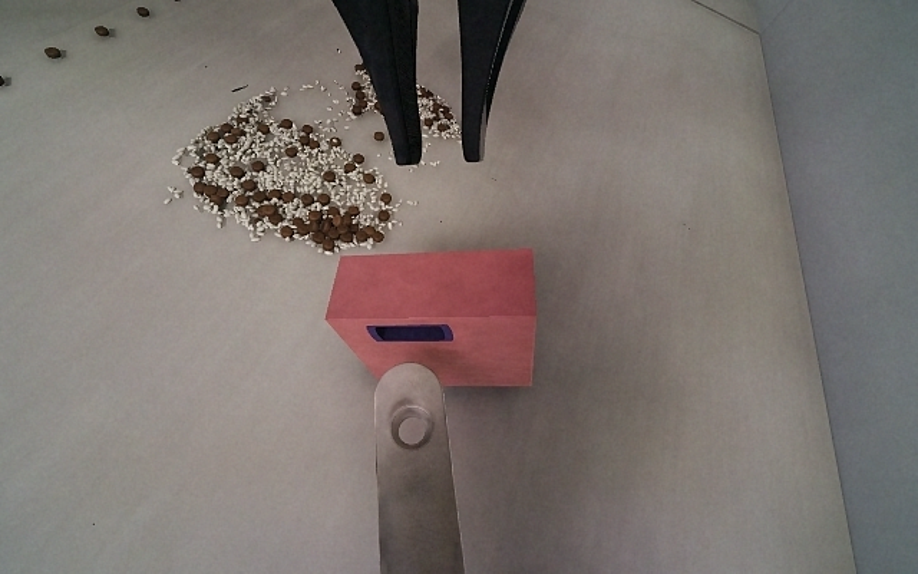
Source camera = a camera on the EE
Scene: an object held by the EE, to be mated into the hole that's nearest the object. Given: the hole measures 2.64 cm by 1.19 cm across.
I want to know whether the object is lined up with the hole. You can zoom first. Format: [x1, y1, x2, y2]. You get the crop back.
[150, 184, 540, 574]
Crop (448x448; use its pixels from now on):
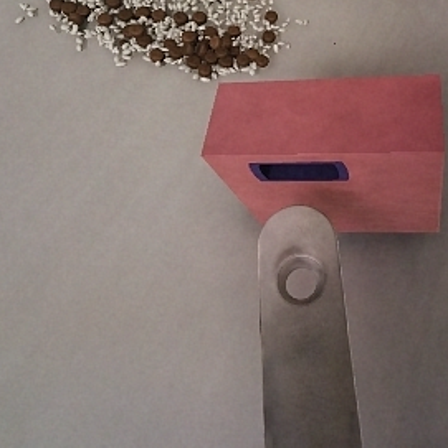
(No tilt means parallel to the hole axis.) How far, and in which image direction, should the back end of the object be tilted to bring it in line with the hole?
11° to the left
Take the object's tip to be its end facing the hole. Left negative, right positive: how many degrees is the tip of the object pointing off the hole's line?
-11°
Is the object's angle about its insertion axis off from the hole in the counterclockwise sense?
No.
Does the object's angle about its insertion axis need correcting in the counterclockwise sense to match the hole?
Yes.
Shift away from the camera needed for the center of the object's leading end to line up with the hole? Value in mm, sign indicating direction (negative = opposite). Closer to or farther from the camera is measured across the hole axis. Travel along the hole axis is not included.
0
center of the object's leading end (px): (295, 208)
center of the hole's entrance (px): (299, 172)
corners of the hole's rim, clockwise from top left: (256, 164), (335, 163), (341, 179), (266, 179)
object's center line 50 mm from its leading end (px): (309, 385)
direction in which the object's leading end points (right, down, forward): [-0.14, -0.84, 0.52]
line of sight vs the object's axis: 69 degrees
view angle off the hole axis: 65 degrees
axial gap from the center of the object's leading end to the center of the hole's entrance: 13 mm
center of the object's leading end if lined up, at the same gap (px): (295, 208)
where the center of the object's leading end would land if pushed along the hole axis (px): (299, 172)
